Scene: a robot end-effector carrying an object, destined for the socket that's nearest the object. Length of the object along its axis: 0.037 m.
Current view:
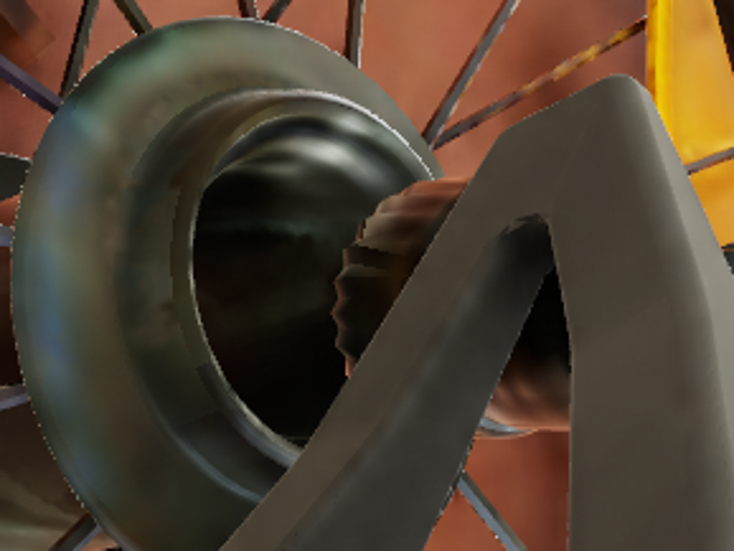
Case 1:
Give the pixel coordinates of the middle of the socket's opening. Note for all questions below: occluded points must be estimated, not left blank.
(339, 277)

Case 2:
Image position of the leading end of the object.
(423, 307)

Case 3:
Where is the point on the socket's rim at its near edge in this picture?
(203, 318)

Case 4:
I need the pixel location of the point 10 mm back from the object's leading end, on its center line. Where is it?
(492, 305)

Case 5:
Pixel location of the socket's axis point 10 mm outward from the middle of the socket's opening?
(410, 253)

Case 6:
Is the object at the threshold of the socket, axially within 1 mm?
no

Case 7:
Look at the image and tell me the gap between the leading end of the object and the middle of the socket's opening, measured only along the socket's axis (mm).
8.0

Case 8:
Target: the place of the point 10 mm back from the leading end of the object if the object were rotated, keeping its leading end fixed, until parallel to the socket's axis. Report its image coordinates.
(499, 283)

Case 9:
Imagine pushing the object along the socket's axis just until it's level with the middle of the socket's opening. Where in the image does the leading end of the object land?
(366, 324)

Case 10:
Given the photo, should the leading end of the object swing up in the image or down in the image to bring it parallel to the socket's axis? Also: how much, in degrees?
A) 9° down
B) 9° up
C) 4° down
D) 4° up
A

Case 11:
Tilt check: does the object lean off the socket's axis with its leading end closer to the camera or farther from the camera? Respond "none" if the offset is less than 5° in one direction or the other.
farther
